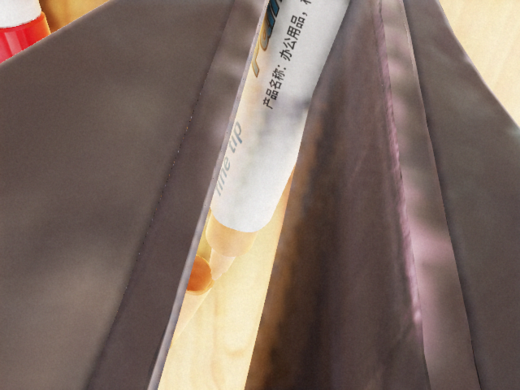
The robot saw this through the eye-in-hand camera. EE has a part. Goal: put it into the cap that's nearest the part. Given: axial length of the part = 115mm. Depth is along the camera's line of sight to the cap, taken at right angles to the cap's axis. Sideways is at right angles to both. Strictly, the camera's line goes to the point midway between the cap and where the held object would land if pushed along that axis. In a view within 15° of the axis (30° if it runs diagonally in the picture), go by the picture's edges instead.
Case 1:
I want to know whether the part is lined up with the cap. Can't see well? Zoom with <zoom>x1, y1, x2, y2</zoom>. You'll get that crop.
<zoom>120, 180, 300, 360</zoom>
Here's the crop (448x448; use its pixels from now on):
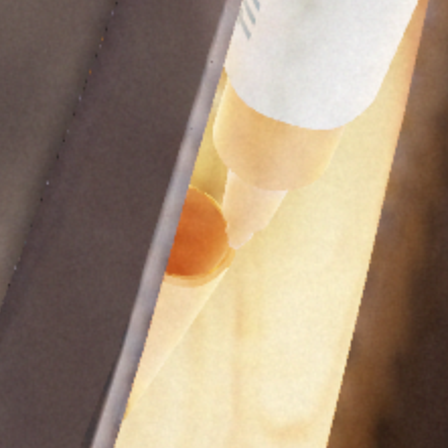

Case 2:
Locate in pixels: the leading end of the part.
[234, 244]

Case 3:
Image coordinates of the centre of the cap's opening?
[174, 227]

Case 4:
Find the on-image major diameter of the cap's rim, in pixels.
115 px

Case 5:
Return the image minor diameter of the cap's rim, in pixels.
87 px

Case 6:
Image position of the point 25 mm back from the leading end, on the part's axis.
[302, 61]

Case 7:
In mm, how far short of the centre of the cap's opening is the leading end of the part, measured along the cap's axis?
4.7 mm

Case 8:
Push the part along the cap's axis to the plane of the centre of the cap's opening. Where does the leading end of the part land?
[215, 273]

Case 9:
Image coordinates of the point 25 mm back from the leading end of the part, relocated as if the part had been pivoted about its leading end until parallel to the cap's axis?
[352, 62]

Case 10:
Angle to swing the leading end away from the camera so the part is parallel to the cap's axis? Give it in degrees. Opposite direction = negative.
-6

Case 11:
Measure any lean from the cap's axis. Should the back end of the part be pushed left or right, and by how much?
Right, 8°

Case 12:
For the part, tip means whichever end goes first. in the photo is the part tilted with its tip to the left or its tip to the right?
right

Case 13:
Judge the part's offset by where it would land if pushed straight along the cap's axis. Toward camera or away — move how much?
2.2 mm away from the camera.
